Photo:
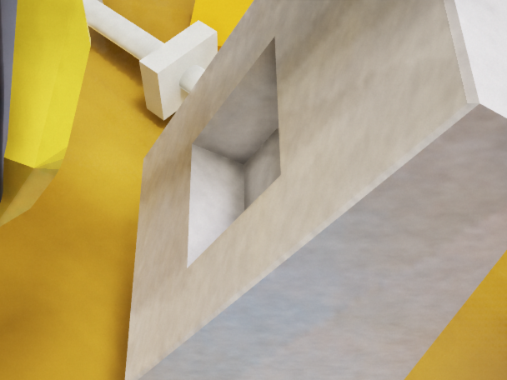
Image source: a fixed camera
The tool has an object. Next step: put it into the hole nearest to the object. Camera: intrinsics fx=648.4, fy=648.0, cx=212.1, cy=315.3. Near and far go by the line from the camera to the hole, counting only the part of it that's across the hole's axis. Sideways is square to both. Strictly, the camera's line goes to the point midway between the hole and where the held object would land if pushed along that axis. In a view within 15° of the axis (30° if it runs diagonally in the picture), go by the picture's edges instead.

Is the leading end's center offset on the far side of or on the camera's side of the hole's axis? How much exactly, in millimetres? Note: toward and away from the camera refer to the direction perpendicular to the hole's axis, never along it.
6.9 mm to the camera's side
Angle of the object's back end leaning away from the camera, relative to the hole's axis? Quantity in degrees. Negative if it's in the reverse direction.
-0.2
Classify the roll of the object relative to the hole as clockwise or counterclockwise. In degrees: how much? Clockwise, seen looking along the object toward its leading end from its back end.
14.2 degrees clockwise
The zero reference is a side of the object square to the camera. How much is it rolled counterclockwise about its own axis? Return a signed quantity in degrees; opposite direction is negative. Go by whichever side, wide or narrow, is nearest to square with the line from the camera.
28.8
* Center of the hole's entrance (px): (229, 156)
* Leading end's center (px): (57, 128)
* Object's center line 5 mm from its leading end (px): (29, 117)
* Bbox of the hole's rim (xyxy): [187, 36, 280, 268]
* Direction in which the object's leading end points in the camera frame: [0.86, 0.25, 0.43]
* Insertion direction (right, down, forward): [0.87, 0.24, 0.43]
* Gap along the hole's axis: 34.9 mm
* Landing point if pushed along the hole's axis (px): (229, 193)
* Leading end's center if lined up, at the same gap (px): (63, 90)
